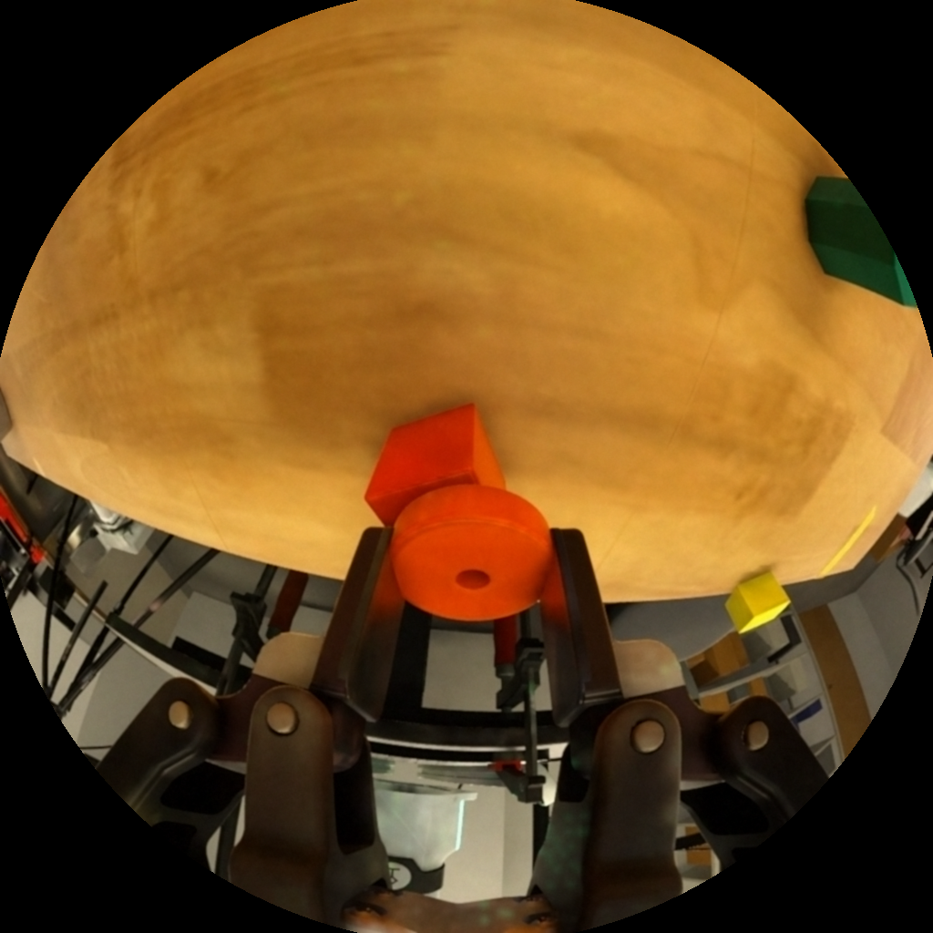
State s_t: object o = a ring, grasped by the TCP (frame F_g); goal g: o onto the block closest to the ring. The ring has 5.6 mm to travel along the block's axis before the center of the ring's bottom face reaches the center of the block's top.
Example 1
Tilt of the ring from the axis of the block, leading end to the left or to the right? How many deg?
0°
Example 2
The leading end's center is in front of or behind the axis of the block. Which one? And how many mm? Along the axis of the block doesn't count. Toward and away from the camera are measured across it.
In front, 2.2 mm
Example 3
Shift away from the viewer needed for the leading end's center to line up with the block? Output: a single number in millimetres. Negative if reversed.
2.2
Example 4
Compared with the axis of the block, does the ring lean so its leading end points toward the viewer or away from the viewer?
Away
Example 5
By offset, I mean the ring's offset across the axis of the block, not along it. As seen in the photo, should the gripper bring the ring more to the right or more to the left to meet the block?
It should bring it more to the left.
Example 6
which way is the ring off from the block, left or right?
right
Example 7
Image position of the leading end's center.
(471, 545)
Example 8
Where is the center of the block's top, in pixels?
(441, 531)
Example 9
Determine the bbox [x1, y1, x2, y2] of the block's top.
[360, 467, 513, 575]
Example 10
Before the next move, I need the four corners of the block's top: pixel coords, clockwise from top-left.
(360, 497), (472, 467), (513, 558), (420, 575)
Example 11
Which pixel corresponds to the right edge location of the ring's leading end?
(548, 549)
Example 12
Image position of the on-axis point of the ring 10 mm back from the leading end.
(470, 579)
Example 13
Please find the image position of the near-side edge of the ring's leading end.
(480, 482)
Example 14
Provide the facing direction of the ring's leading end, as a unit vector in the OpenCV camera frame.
[0.04, -0.56, 0.83]
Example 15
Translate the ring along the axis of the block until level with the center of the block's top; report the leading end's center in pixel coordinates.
(472, 527)
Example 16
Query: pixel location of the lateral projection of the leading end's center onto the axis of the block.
(439, 548)
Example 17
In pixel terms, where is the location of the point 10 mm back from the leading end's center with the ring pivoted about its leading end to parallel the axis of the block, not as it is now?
(470, 581)
